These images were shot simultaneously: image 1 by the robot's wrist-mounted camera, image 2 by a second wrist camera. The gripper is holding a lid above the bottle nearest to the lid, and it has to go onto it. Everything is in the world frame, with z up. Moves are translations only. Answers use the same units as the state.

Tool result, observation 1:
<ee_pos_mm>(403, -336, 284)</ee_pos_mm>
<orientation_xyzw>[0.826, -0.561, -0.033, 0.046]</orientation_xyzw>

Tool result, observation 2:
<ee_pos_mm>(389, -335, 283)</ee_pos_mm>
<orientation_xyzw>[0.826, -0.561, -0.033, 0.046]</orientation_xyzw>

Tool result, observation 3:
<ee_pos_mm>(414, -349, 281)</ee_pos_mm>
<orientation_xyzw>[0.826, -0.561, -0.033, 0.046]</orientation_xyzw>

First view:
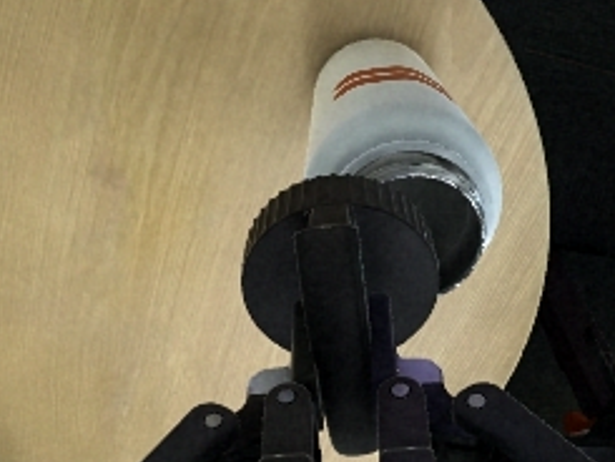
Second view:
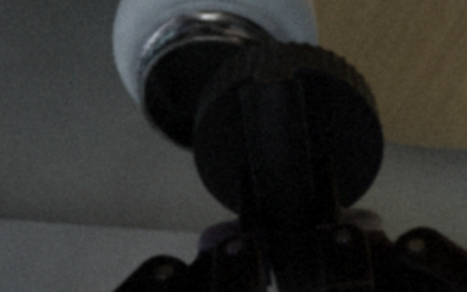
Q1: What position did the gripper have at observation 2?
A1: (389, -335, 283)

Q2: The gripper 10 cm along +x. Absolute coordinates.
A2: (514, -349, 281)

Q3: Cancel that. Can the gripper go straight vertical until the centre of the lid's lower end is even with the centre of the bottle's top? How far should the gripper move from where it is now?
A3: (0, 0, -15)

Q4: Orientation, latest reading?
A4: [0.826, -0.561, -0.033, 0.046]
